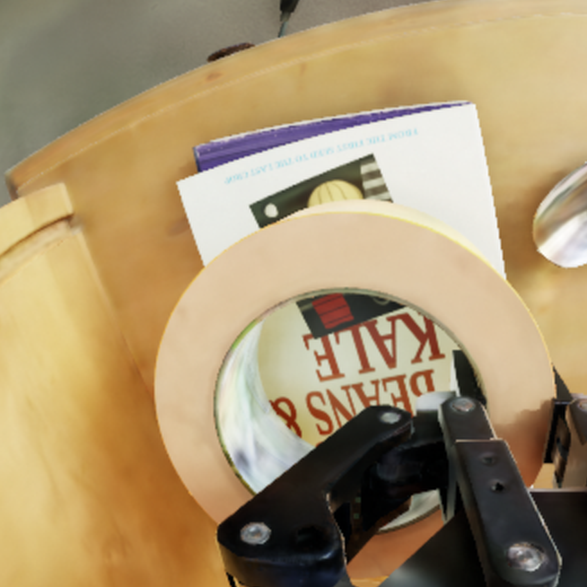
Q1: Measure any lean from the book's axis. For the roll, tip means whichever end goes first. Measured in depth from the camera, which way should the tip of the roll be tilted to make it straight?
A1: Toward the camera
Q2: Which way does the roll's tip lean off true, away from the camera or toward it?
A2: Away
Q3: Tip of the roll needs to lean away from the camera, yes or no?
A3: No
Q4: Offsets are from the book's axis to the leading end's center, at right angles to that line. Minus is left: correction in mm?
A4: 7.2 mm
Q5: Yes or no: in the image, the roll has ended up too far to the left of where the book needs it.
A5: Yes
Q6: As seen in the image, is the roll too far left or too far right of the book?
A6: Too far left
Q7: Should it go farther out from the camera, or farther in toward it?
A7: Farther out from the camera, 3.6 mm.
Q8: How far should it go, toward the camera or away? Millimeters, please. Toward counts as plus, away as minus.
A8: -3.6 mm
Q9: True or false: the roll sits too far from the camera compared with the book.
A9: False
